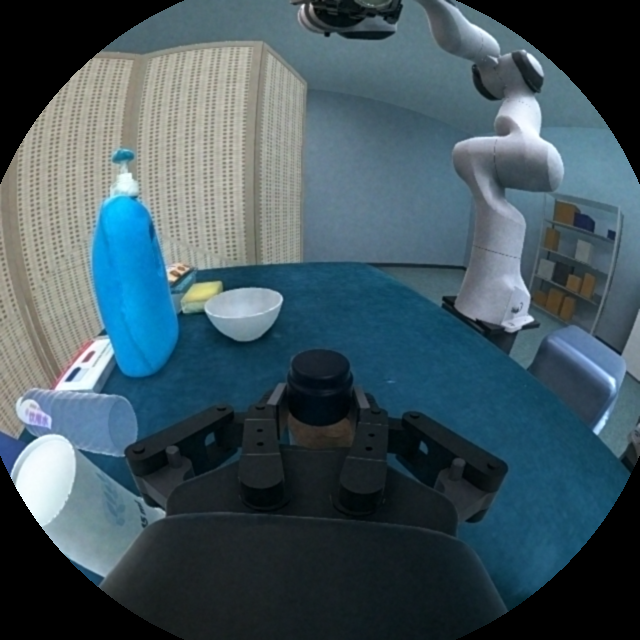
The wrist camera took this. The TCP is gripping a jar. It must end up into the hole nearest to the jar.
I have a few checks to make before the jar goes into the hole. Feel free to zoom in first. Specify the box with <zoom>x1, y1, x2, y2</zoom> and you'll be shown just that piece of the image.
<zoom>240, 350, 430, 540</zoom>
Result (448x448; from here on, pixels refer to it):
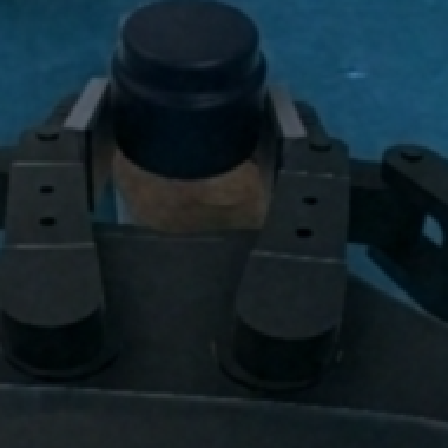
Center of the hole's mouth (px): [221, 157]
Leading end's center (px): [186, 134]
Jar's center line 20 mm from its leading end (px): [188, 75]
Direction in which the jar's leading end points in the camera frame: [-0.03, 0.94, 0.33]
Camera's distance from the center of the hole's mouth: 19.7 cm
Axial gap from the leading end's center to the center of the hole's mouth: 0.033 m
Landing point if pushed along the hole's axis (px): [184, 203]
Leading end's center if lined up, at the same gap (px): [227, 87]
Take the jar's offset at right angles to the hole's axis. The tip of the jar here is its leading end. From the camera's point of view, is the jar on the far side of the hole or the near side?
The near side
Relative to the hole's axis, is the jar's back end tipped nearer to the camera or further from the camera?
Further
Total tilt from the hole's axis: 7 deg
